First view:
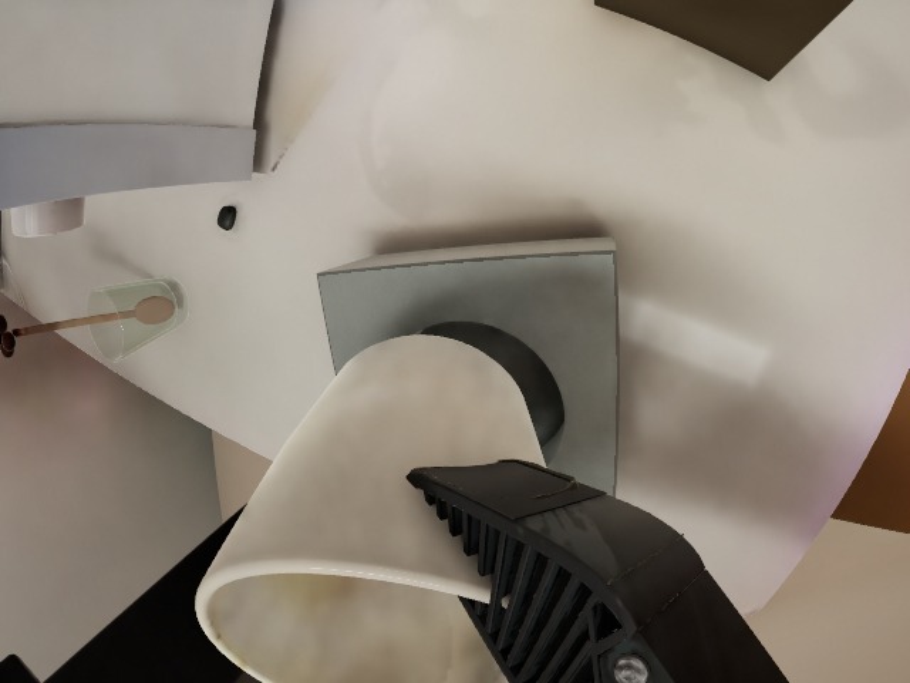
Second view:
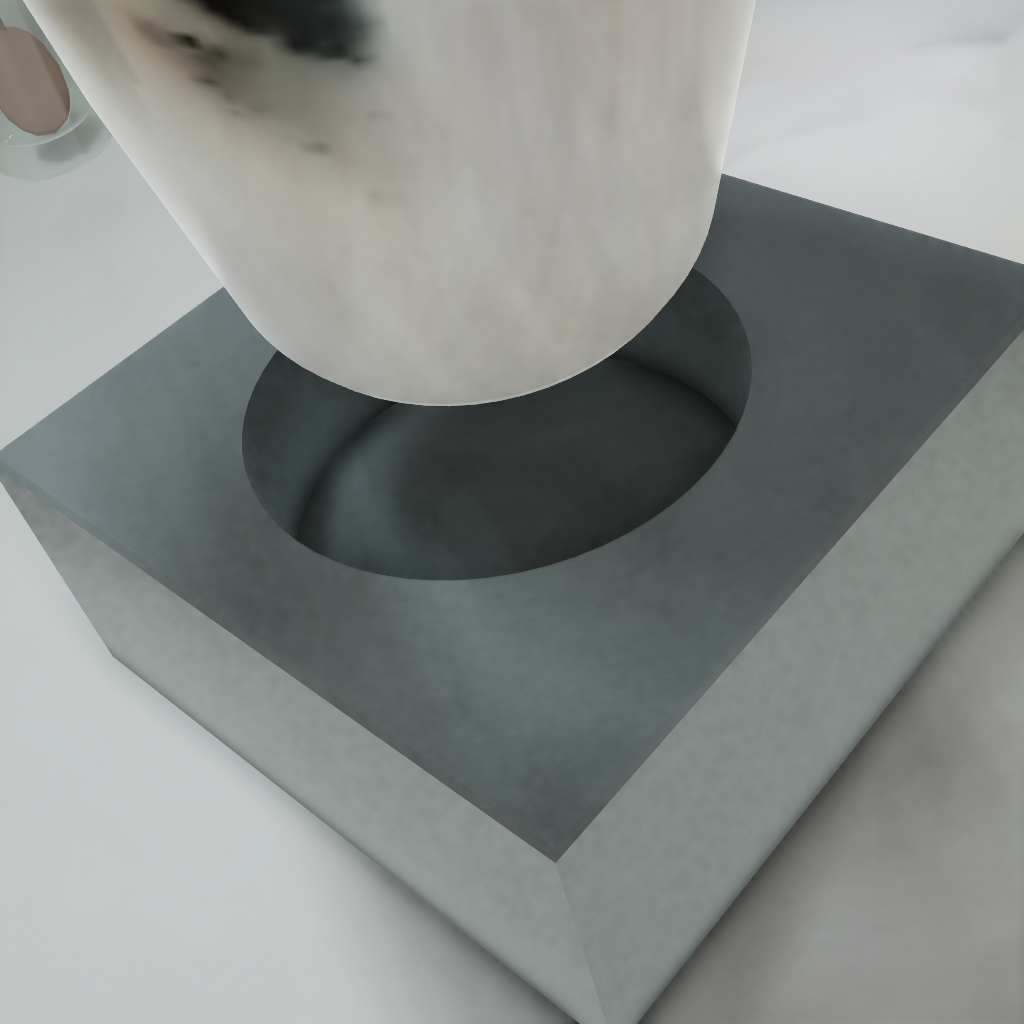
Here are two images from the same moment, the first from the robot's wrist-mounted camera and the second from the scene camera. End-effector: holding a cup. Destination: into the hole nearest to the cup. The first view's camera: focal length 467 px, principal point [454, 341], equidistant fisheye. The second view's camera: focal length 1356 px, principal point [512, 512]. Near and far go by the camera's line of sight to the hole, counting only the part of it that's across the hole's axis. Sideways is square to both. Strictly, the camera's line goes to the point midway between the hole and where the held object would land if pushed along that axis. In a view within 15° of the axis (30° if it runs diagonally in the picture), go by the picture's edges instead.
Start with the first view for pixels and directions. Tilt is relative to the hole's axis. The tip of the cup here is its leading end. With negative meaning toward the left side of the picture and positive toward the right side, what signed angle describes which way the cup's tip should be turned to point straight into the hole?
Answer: +17°
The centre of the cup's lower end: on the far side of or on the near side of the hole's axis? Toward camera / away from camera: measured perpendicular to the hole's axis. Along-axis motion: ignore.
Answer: Near side
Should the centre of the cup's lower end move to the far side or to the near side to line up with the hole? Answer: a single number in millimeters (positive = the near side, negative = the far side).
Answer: -2.6
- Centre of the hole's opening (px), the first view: [468, 414]
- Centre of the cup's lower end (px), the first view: [427, 418]
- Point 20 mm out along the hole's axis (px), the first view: [451, 439]
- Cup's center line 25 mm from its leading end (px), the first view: [419, 467]
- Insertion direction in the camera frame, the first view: [0.31, -0.30, 0.90]
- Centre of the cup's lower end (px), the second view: [467, 208]
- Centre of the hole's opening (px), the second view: [490, 383]
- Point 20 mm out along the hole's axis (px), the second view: [462, 271]
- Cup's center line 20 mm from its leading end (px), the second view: [443, 105]
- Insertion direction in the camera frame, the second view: [0.18, 0.68, 0.71]
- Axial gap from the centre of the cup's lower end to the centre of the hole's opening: 22.2 mm
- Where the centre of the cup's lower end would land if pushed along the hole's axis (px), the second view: [497, 333]
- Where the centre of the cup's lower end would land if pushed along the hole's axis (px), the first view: [448, 392]
